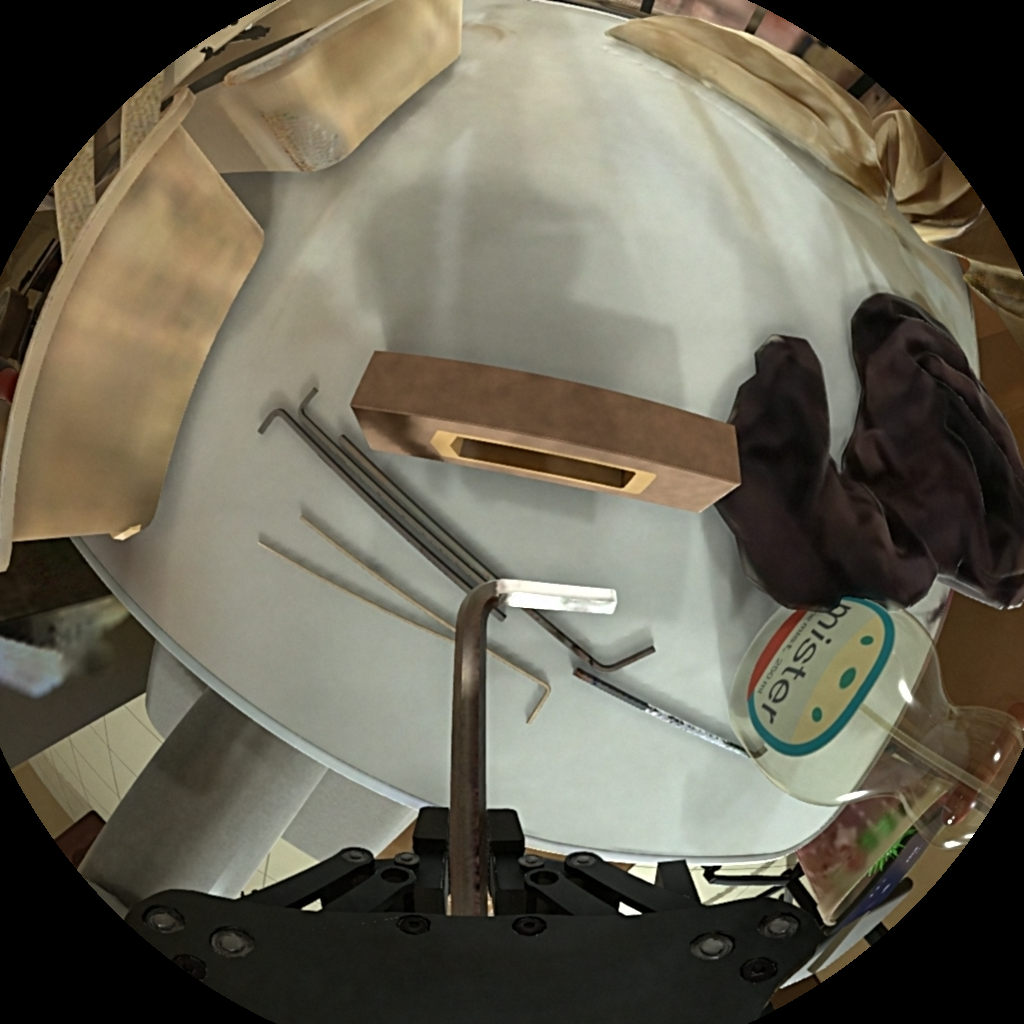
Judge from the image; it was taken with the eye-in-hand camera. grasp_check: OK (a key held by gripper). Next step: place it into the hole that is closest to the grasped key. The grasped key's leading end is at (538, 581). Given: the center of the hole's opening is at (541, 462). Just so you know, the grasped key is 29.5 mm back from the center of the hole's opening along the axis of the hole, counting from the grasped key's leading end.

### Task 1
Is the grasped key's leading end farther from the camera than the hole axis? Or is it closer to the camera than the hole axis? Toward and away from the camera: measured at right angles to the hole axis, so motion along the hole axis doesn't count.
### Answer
farther
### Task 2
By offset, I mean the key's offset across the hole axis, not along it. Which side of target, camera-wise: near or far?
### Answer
Far.
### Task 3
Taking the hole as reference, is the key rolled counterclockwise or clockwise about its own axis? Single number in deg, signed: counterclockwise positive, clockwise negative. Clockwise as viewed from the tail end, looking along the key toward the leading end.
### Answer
-2
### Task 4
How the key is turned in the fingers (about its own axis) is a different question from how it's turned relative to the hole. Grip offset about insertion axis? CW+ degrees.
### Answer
+3°
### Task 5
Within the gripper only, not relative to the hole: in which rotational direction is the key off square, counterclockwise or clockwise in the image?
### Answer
Clockwise
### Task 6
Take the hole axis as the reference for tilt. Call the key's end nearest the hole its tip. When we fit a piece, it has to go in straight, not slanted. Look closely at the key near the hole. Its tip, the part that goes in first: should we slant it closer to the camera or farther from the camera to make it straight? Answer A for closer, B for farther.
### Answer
A
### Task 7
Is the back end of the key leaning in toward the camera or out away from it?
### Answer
toward
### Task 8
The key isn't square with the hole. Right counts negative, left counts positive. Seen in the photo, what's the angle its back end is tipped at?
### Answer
-10°
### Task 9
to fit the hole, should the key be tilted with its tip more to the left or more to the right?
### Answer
right
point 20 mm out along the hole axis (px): (531, 528)
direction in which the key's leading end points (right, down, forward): [-0.02, -0.77, 0.63]
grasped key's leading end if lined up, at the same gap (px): (525, 562)
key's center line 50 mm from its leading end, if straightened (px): (512, 737)
